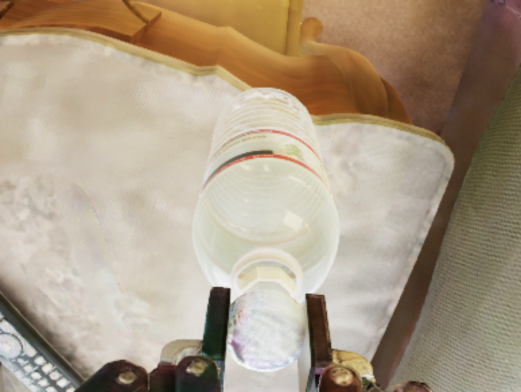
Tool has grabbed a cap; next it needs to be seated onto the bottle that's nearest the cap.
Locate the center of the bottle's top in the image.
[266, 301]
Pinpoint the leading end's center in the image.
[265, 322]
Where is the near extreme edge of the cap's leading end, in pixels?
[264, 288]
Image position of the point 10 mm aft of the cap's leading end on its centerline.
[265, 341]
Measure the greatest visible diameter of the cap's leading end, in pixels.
81
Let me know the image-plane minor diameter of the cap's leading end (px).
64
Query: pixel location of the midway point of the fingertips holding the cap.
[264, 311]
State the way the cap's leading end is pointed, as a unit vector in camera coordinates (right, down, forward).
[-0.01, -0.55, 0.84]
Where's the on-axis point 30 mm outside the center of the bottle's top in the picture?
[267, 355]
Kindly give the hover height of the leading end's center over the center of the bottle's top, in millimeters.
20
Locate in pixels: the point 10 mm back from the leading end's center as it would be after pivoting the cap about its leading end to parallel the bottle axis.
[265, 341]
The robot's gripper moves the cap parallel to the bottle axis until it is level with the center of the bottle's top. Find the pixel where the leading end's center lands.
[264, 288]
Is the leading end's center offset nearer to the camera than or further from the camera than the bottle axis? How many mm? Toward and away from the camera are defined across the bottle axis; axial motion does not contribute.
6 mm nearer
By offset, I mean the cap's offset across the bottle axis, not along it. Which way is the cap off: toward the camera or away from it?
Toward the camera, 6 mm.
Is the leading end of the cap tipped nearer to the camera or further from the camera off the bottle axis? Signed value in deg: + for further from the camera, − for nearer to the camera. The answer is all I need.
1
